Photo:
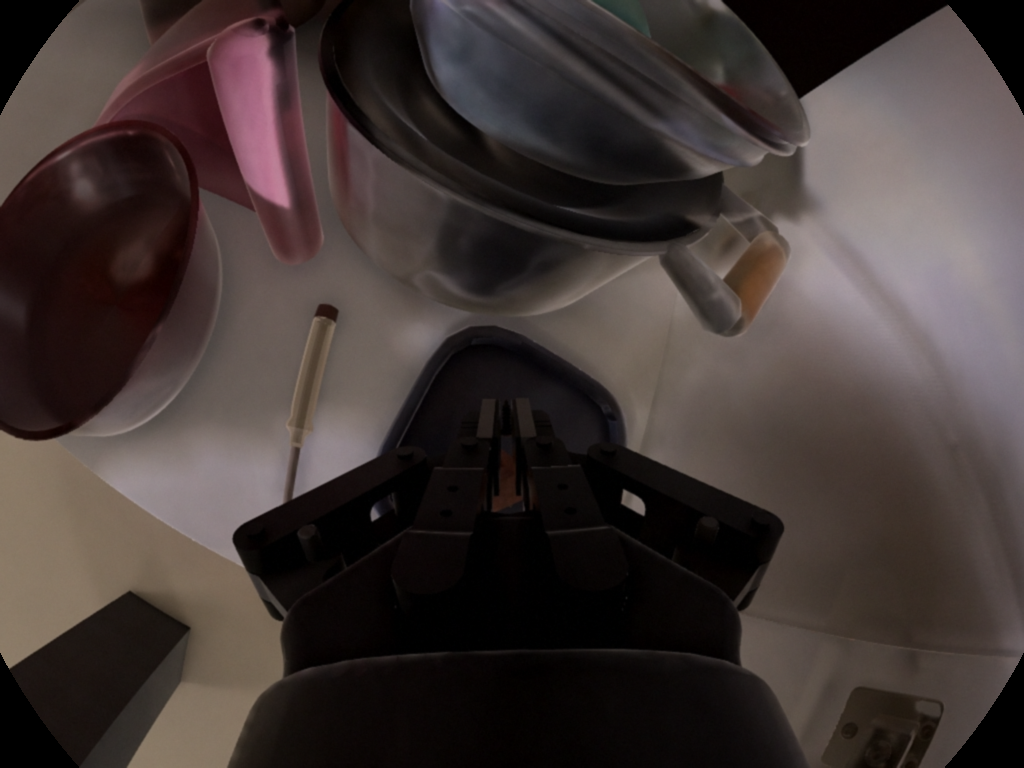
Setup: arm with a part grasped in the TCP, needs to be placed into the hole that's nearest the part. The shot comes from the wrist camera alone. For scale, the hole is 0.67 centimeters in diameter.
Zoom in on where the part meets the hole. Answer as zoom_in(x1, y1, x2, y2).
zoom_in(450, 400, 570, 520)
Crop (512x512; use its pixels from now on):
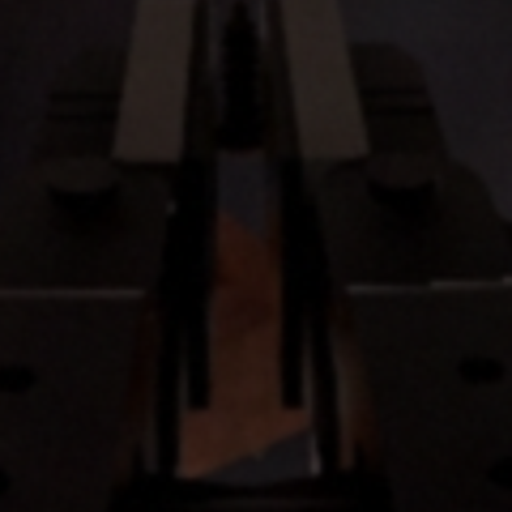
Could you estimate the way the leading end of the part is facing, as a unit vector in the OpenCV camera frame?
[0.01, 0.99, 0.15]
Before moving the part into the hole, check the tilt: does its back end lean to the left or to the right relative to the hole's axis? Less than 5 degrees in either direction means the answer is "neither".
neither
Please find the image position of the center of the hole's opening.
(210, 268)
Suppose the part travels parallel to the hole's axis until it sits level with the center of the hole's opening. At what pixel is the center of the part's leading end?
(242, 283)
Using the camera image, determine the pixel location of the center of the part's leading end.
(241, 149)
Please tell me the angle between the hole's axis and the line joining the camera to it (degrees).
55 degrees
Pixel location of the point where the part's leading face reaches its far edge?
(241, 140)
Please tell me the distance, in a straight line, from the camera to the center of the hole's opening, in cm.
17.3 cm
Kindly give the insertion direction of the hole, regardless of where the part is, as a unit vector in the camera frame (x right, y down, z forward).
[-0.01, 0.91, 0.41]
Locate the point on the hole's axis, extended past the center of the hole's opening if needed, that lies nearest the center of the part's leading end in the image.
(208, 134)
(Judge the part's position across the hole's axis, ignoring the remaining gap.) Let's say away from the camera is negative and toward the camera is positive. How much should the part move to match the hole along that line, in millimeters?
-2.7 mm
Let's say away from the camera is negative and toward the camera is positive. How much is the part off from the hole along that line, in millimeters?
+2.7 mm
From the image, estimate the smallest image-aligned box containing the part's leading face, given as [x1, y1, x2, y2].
[210, 140, 273, 158]
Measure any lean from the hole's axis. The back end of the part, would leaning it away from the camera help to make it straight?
No
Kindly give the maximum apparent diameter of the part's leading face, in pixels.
64 px
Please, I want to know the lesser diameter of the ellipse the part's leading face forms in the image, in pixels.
18 px
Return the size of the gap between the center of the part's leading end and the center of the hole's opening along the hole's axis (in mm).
15.7 mm
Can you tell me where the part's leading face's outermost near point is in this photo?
(242, 158)
